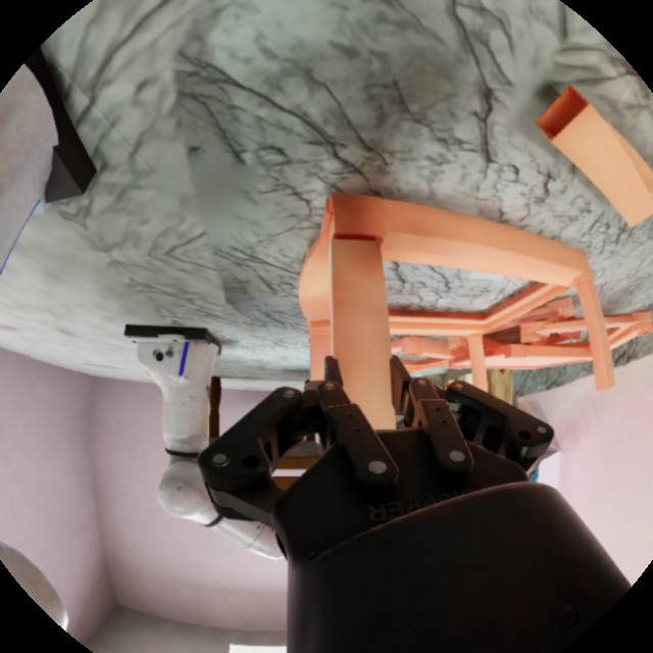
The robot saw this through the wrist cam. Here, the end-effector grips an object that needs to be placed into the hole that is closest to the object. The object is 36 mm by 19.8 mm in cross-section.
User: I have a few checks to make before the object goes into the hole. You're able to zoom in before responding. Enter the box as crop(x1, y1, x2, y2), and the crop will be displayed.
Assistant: crop(250, 190, 520, 460)
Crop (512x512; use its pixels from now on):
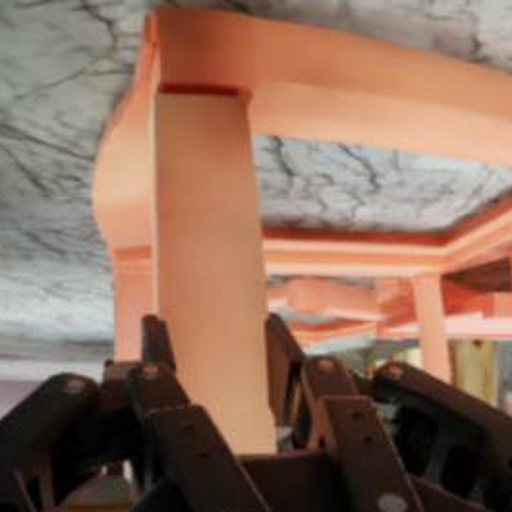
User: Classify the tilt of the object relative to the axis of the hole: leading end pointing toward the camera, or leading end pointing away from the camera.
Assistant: Away
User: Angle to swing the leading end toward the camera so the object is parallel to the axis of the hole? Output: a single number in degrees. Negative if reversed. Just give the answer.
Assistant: 2
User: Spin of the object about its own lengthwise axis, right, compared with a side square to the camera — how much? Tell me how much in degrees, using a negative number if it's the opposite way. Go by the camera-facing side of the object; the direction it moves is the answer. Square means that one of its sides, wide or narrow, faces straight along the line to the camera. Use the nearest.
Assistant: 10
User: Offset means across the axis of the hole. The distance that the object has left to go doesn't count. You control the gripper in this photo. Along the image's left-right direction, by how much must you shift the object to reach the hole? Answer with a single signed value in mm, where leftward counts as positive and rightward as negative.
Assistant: -3.6 mm
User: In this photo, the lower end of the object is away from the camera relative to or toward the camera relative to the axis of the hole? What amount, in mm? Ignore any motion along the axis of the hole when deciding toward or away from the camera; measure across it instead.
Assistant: 1.7 mm toward
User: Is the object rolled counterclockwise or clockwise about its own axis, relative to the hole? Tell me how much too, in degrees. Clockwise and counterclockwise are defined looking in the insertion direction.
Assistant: 4° counterclockwise
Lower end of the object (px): x=196, y=109
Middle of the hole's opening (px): x=205, y=100
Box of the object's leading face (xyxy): [149, 93, 247, 125]
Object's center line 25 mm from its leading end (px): x=200, y=165
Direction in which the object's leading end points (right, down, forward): [-0.01, -0.95, 0.32]
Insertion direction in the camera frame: [-0.01, -0.96, 0.29]
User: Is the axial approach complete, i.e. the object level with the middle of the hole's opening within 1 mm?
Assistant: No
